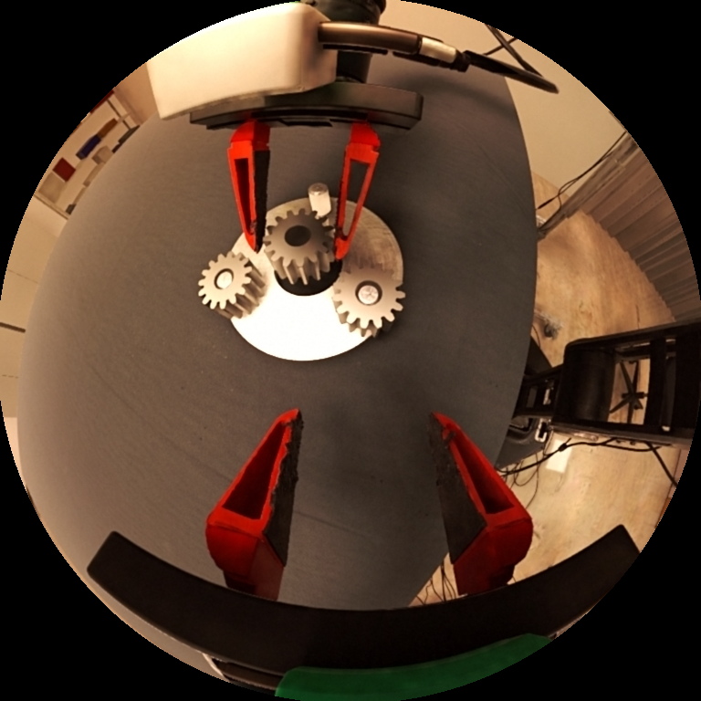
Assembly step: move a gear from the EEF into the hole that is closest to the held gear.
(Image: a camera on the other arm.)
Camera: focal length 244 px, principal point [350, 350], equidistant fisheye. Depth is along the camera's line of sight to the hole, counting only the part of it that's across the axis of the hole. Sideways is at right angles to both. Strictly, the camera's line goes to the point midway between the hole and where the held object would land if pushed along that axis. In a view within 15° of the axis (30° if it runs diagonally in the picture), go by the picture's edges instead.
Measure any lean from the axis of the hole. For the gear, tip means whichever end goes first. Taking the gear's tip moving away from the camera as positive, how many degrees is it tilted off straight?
4°

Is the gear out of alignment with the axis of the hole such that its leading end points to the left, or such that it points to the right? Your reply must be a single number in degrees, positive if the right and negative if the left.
-3

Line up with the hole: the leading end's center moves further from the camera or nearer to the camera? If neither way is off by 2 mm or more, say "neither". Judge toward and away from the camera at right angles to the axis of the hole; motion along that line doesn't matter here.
neither

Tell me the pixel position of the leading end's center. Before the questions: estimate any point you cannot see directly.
[303, 255]

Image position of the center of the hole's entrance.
[307, 264]

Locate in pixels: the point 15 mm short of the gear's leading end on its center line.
[300, 244]

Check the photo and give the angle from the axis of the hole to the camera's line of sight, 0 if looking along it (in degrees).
31

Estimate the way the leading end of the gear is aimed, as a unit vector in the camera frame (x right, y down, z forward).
[-0.05, 0.11, 0.99]

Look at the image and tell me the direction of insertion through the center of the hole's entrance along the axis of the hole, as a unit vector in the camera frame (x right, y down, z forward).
[0.02, 0.15, 0.99]

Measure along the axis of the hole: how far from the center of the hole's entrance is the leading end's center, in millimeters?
14.2 mm

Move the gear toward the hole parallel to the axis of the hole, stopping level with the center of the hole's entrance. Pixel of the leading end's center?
[306, 265]
